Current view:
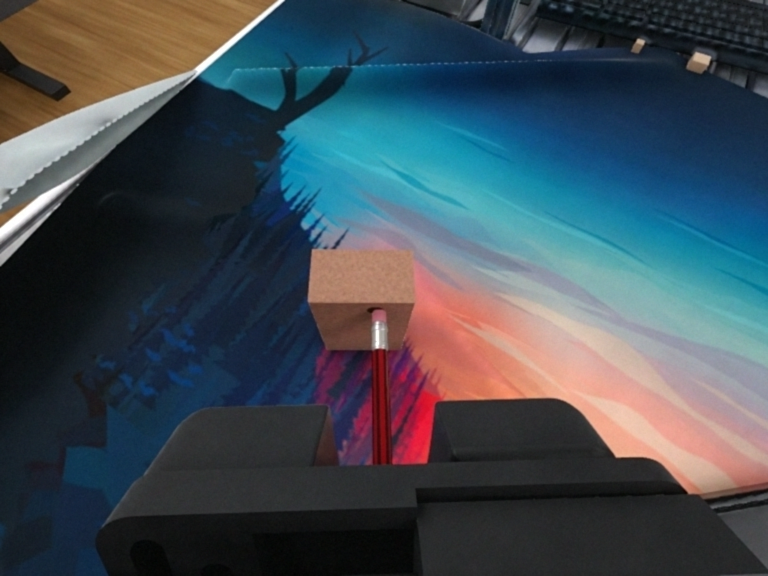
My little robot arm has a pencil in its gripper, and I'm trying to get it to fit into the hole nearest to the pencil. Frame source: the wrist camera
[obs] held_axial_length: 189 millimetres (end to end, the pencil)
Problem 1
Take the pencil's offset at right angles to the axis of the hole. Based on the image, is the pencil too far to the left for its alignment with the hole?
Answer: No

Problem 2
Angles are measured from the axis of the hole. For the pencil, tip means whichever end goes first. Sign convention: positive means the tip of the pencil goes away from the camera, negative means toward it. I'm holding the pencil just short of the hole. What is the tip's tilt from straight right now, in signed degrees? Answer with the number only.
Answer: 7

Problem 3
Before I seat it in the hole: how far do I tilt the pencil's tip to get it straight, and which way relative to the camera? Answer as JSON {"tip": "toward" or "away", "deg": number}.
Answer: {"tip": "toward", "deg": 7}

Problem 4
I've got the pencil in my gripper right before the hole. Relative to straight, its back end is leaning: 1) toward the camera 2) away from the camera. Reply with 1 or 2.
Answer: 1
